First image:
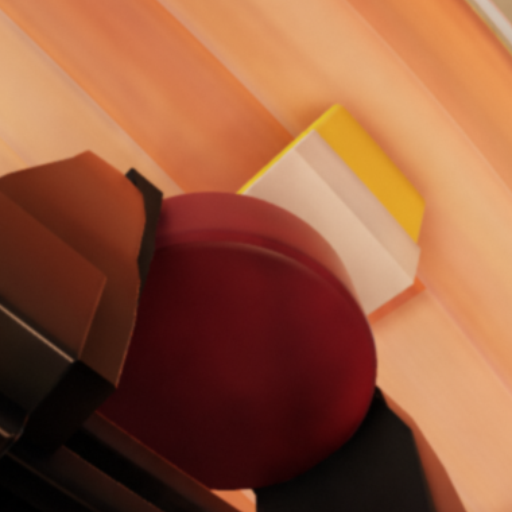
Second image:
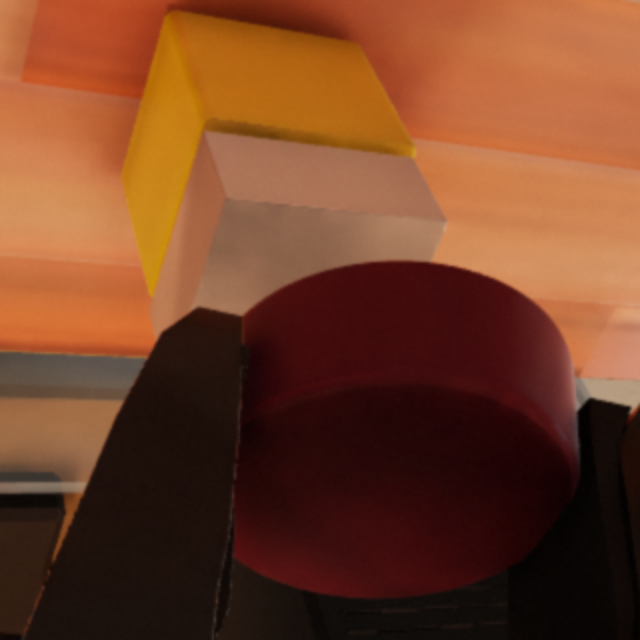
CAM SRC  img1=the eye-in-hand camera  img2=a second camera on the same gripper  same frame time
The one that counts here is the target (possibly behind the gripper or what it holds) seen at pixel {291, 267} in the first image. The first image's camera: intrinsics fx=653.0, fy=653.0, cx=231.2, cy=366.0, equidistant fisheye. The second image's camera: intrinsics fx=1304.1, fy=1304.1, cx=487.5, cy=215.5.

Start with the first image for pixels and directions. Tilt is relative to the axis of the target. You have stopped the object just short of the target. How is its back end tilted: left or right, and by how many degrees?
Right, 17°

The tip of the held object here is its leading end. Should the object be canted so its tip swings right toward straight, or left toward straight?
Right

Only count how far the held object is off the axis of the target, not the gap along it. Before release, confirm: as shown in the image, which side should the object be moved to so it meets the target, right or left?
Right
